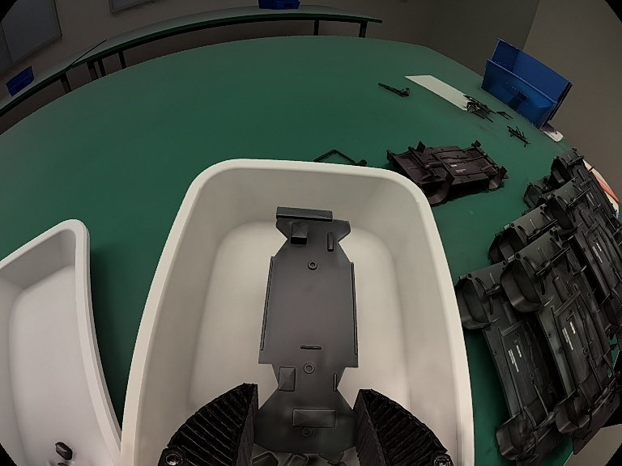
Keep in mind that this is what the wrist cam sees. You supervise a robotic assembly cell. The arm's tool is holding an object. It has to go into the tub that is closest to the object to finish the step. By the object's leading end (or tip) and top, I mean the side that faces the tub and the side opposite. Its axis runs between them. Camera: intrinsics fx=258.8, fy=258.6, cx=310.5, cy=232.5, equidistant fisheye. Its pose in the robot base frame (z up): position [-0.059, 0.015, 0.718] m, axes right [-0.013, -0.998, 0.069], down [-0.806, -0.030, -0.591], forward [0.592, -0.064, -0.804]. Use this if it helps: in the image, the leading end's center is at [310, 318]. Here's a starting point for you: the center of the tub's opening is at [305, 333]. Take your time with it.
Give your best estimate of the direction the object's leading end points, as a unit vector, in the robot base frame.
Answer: [0.01, 0.02, -1.00]
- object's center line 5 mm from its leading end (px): [311, 315]
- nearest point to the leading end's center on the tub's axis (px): [306, 331]
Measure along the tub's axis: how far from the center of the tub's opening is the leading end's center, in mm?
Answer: Hard to tell when looking along the axis: roughly 0 to 6 mm. A side view would help.
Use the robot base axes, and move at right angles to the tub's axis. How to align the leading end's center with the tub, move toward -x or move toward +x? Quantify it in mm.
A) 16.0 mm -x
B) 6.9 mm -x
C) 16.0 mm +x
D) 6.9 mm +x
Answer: B
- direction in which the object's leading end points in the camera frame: [-0.09, 0.58, 0.81]
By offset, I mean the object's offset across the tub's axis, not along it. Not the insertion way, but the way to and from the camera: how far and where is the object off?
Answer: 7.2 mm too far from the camera
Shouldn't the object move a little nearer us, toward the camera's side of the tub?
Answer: Yes
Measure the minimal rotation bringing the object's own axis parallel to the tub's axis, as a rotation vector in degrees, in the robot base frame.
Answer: [-1, 1, 0]
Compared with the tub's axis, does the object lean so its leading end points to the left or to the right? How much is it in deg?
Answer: left, 1°
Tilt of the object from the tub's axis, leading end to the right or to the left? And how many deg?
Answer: left, 1°
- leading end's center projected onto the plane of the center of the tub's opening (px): [309, 320]
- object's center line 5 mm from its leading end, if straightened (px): [310, 315]
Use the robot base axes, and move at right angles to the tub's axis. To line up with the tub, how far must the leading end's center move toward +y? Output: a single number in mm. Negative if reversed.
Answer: 2.1
